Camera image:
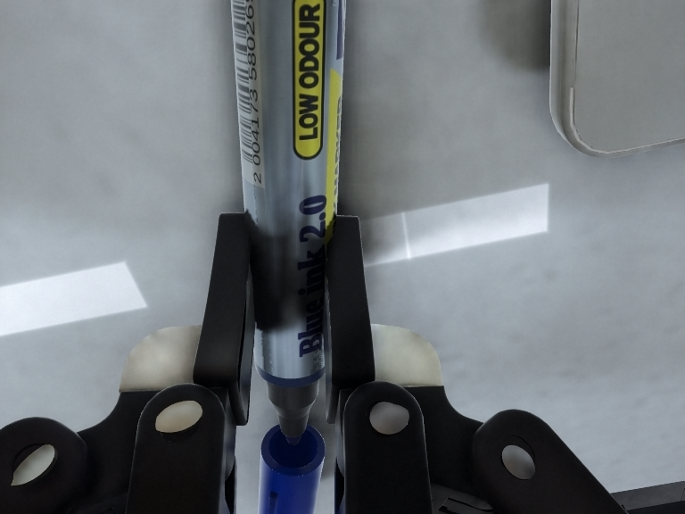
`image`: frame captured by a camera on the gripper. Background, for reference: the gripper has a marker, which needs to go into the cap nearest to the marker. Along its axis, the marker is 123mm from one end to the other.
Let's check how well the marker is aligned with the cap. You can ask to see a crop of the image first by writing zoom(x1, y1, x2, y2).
zoom(220, 360, 350, 490)
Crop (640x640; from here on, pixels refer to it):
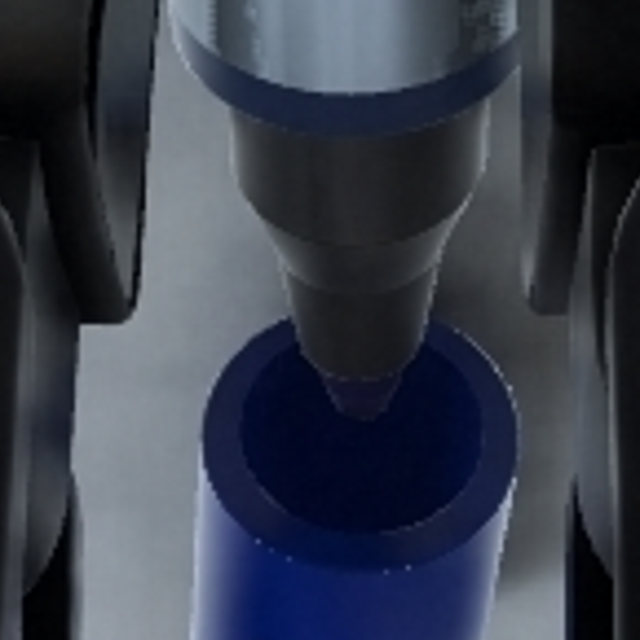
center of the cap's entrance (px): (362, 426)
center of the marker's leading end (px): (362, 412)
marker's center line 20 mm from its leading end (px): (359, 161)
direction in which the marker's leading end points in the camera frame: [-0.05, 0.85, 0.53]
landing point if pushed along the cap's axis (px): (360, 423)
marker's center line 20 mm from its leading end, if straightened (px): (391, 162)

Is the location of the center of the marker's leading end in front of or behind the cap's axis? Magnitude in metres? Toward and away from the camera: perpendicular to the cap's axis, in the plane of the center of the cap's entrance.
0.0002 m behind

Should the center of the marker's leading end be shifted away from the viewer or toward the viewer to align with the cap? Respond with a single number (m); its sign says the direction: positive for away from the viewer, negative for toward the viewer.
-0.0002

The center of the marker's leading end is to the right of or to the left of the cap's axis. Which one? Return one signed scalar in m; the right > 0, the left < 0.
-0.0001
